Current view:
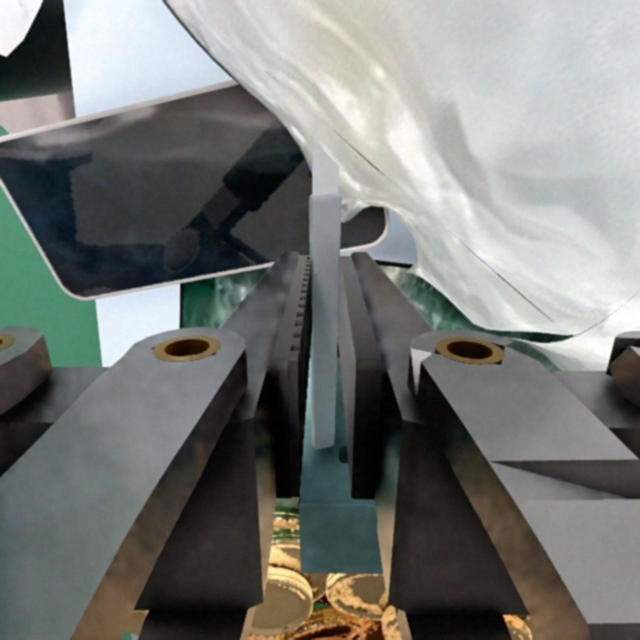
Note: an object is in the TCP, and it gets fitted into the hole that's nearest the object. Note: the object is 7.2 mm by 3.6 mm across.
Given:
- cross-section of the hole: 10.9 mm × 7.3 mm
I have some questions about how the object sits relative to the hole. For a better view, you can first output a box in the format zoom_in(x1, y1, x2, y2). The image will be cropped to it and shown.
zoom_in(230, 350, 410, 530)
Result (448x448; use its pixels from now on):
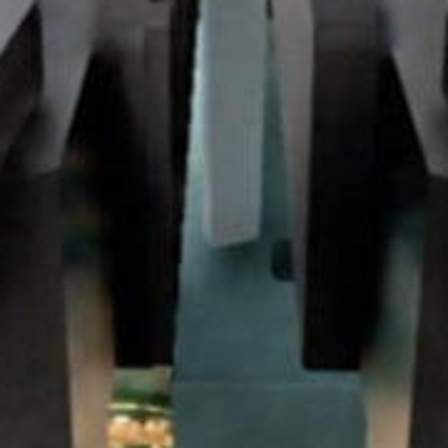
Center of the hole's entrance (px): (310, 260)
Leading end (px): (231, 236)
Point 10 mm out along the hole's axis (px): (314, 206)
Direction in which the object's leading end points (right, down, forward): [0.00, 0.84, 0.54]
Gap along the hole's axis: 3 mm
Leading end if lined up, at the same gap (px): (312, 243)
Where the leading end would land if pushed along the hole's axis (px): (231, 253)
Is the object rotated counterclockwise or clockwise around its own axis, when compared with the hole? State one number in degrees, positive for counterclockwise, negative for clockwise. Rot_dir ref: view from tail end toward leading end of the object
17.3
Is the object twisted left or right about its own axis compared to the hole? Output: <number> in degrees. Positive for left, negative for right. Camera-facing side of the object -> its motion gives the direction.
-17.3
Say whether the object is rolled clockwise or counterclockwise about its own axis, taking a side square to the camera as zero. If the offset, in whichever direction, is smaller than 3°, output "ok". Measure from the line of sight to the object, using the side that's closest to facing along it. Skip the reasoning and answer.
Counterclockwise
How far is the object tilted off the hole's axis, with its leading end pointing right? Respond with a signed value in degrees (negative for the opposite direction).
0.3
